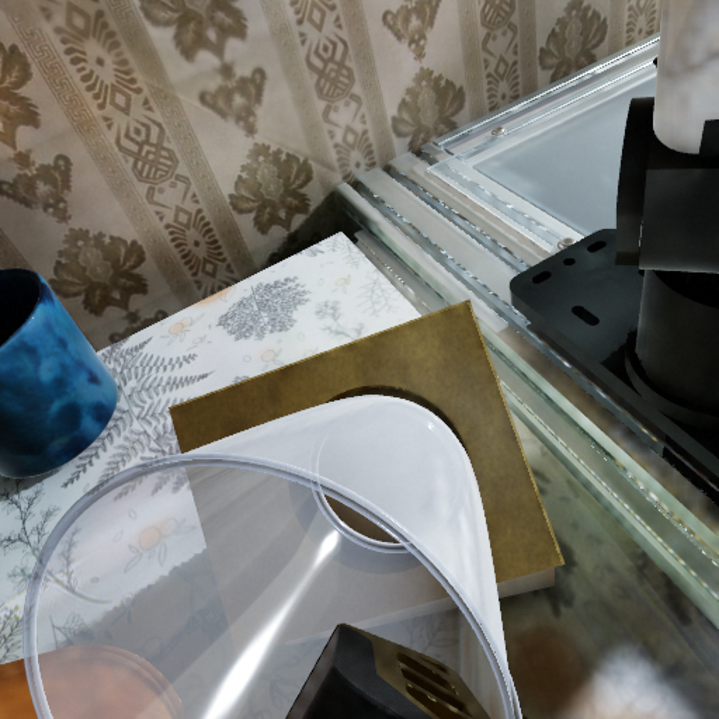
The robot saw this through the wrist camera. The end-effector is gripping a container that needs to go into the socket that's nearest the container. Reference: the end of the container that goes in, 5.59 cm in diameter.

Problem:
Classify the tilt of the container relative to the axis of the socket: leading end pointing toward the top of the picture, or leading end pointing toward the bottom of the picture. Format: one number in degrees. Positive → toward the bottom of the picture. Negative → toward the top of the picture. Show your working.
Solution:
Leading end at (387, 475)
50 mm back along its center line: (336, 559)
If it were straight, that would be at (352, 498)
The difference has a component of 63.6 px toward the bottom of the picture
At about 4.62 px/mm, that's 63.6 / 4.62 = 13.8 mm
Its rear end leans asin(13.8 / 50) = 16° that way, so its leading end points toward the top of the picture
Final answer: -16

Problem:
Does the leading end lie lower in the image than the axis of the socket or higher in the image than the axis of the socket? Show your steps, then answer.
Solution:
Leading end at (387, 475), socket at (377, 478)
Gap along the axis ≈ 8.5 mm
Pushed straight in, it lands at (391, 472)
Its miss has a component of 6.1 px toward the top of the picture
Scale that way ≈ 3.21 px/mm
Offset = 6.1 / 3.21 = 1.9 mm
Final answer: higher

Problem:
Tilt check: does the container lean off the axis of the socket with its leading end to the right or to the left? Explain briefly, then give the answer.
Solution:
Leading end at (387, 475)
50 mm back along its center line: (336, 559)
If it were straight, that would be at (352, 498)
The difference has a component of 18.2 px to the left
At about 4.42 px/mm, that's 18.2 / 4.42 = 4.1 mm
Its rear end leans asin(4.1 / 50) = 5° that way, so its leading end points to the right
Final answer: right
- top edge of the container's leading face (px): (381, 395)
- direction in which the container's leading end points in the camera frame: [0.27, -0.19, 0.94]
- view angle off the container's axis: 26°
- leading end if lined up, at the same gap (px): (372, 481)
